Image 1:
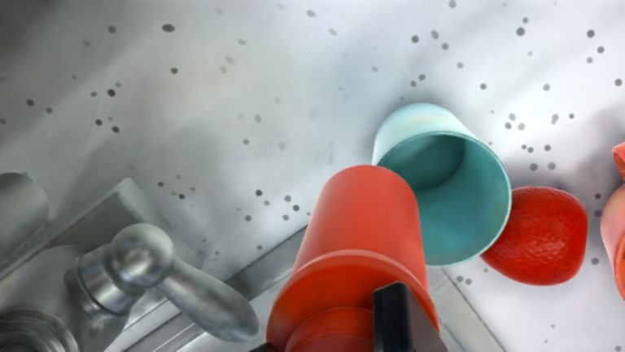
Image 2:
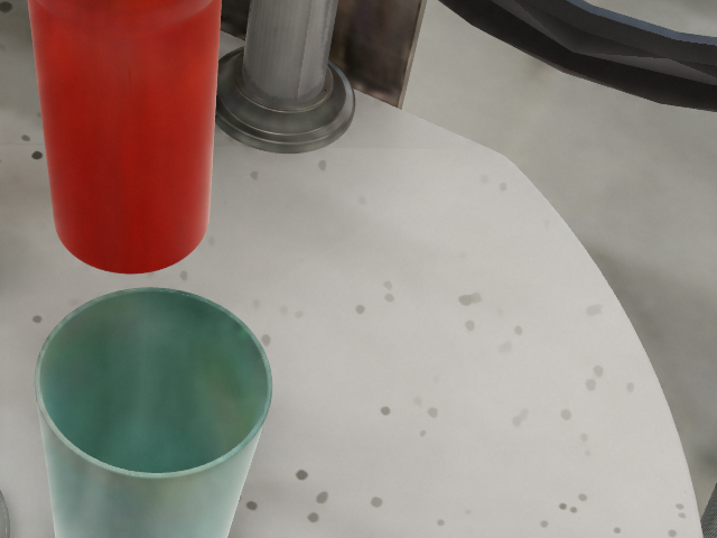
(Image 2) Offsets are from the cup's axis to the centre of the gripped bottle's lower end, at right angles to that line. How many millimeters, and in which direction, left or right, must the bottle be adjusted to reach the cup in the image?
7.0 mm, right
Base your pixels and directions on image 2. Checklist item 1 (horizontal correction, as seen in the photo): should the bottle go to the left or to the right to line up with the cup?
Right
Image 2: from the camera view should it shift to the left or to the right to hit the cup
to the right
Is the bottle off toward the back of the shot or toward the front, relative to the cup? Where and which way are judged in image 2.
Toward the back
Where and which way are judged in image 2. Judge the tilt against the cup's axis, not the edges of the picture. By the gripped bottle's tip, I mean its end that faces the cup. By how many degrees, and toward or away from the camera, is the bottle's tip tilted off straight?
2 degrees, toward the camera.
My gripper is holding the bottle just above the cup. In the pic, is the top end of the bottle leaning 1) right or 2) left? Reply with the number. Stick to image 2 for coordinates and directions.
2
